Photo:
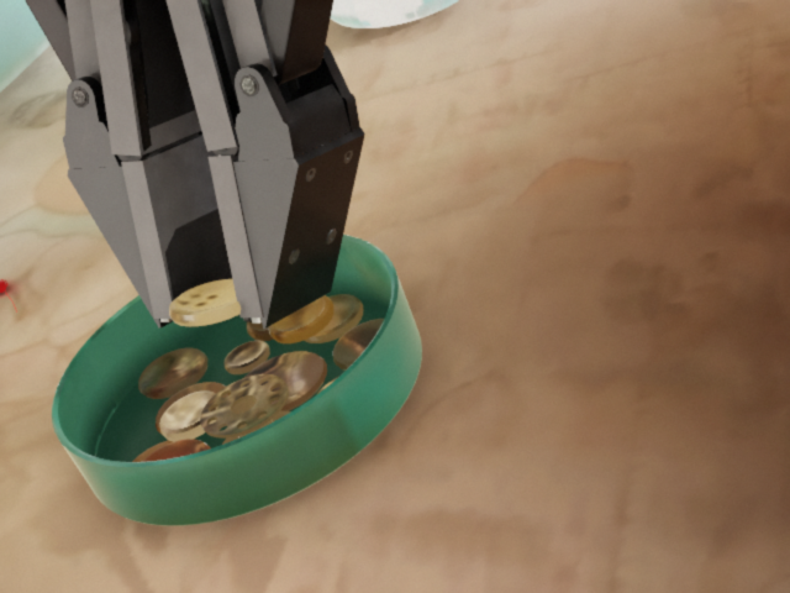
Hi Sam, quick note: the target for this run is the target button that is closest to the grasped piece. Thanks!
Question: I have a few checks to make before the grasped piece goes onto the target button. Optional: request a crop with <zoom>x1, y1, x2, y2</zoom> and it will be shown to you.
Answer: <zoom>120, 240, 430, 550</zoom>
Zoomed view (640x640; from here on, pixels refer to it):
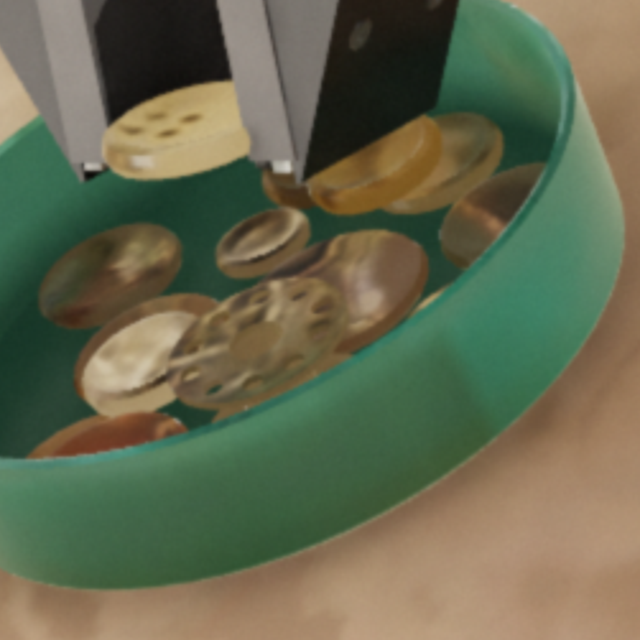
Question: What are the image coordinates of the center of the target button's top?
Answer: (328, 289)
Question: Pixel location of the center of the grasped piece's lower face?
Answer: (197, 148)
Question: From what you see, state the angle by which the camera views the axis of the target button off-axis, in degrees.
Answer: 59°
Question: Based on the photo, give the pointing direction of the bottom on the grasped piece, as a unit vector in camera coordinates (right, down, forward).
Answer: [0.24, 0.90, 0.36]
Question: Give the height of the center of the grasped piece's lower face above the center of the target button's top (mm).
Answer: 27 mm
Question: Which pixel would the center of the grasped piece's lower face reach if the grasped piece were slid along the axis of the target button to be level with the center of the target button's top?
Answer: (293, 342)
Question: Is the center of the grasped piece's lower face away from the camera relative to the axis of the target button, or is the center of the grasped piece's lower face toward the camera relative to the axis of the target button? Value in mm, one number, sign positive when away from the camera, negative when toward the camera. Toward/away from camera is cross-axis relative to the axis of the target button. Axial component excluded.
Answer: -7
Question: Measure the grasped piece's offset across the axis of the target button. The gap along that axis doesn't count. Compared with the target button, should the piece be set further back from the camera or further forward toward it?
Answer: Further back
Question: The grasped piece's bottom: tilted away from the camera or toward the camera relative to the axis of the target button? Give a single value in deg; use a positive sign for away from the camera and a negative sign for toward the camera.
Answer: -8
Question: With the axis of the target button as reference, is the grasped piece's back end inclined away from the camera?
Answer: yes
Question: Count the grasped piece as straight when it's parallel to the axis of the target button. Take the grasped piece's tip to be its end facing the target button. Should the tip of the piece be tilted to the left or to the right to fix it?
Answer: The tip should be tilted to the right.
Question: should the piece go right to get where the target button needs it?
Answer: yes
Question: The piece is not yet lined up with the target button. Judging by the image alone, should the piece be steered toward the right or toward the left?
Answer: Toward the right
